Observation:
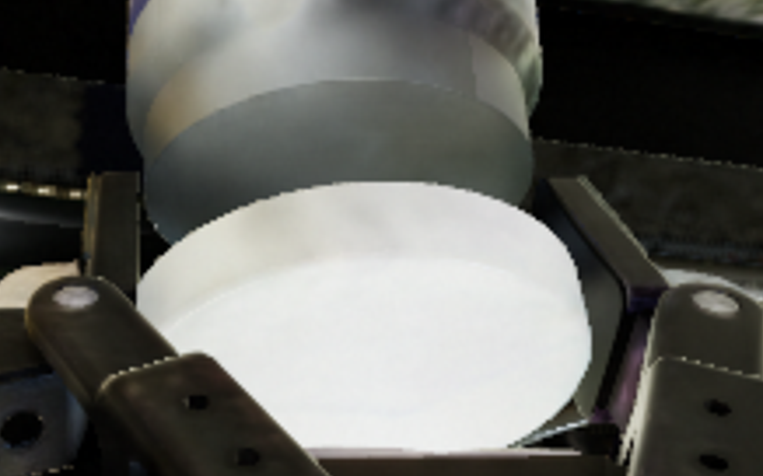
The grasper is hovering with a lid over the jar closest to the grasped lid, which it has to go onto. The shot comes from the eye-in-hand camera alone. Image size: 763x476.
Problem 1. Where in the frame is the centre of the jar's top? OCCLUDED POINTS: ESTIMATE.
x=333, y=201
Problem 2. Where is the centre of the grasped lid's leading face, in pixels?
x=345, y=328
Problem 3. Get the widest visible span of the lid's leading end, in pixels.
454
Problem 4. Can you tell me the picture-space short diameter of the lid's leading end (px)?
248
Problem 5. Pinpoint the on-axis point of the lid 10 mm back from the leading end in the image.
x=353, y=386
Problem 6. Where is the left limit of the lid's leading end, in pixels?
x=128, y=352
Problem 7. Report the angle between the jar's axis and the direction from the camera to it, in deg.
60
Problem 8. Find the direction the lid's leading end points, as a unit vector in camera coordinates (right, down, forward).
[-0.01, -0.84, 0.54]
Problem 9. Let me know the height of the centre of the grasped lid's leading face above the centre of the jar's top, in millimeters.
19.4
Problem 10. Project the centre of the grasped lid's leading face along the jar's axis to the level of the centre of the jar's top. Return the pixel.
x=338, y=215
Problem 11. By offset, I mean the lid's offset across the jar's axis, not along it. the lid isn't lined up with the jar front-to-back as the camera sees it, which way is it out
back, away from the camera
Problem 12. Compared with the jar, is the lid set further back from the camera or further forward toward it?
Further back
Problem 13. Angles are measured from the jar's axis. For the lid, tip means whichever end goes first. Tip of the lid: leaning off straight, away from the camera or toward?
Away
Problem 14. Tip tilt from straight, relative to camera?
9° away from the camera.
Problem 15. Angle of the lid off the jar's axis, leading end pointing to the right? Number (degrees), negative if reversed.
-3
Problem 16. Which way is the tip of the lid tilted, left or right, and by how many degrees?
Left, 3 degrees
